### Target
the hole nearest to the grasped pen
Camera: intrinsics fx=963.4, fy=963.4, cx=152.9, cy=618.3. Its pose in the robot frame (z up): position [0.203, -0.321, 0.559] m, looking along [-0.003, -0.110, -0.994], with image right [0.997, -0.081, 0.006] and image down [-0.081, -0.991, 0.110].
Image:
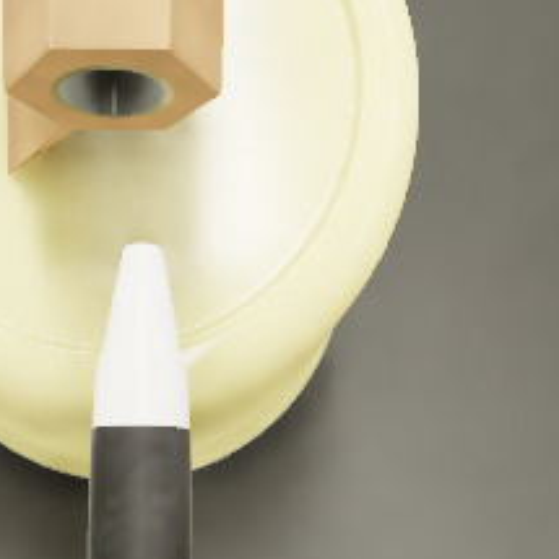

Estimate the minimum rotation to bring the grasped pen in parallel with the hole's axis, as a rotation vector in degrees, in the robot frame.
[0, 0, 0]
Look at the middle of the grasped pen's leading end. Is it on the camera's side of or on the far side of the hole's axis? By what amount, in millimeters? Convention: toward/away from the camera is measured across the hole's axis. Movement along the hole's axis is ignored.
Camera's side, 3.3 mm
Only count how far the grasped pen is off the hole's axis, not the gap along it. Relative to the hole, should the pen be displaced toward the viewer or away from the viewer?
Away from the viewer
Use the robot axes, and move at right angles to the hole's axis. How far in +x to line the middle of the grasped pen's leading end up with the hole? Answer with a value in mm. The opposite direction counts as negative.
-3.3
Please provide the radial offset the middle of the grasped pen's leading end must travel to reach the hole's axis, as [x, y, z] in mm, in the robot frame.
[-3.3, 0.3, -3.2]
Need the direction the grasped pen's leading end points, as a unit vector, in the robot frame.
[0.09, 1.00, 0.01]
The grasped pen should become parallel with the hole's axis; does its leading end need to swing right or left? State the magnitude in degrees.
0°
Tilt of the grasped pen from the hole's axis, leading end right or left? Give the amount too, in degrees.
0°
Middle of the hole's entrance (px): [112, 93]
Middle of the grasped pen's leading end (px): [142, 247]
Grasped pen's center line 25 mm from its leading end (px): [140, 489]
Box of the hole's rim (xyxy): [60, 69, 165, 114]
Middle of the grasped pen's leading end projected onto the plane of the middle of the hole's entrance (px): [143, 80]
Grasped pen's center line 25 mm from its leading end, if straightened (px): [140, 489]
